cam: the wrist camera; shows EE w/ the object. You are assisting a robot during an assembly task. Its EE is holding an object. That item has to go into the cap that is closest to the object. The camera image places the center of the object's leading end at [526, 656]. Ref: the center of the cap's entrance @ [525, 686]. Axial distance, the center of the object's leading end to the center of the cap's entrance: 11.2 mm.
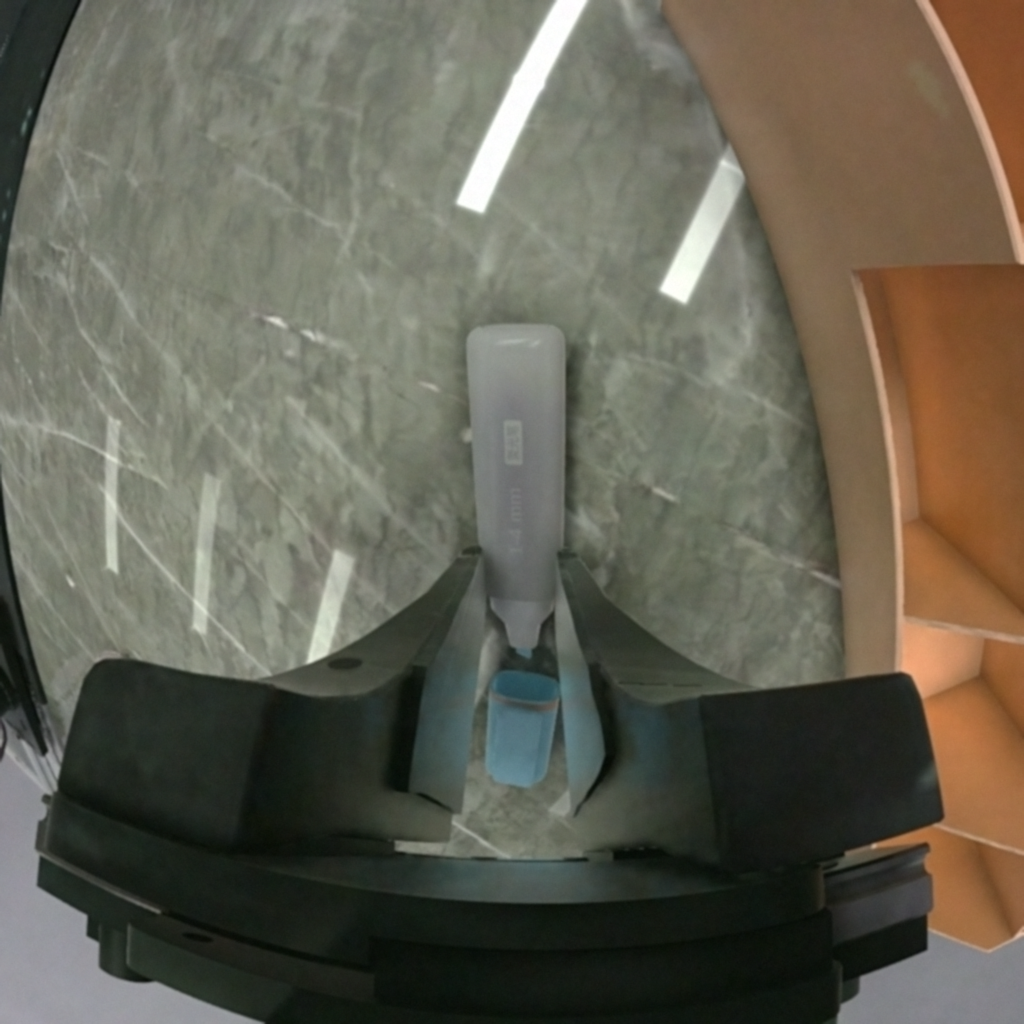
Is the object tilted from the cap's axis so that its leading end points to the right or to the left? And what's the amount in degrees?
5° right

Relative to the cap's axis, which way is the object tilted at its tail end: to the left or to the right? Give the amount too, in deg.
5° left

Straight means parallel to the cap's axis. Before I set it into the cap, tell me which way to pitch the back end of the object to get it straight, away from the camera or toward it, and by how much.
Away from the camera by 5°

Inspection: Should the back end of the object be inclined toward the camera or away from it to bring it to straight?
The back end should be inclined 5° away from the camera.

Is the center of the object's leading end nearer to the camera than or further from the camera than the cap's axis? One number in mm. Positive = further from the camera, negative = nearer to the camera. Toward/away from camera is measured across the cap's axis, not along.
2.3

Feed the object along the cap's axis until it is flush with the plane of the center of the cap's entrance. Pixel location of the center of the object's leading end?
[523, 682]

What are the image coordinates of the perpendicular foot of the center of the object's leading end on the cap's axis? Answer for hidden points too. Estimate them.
[528, 661]
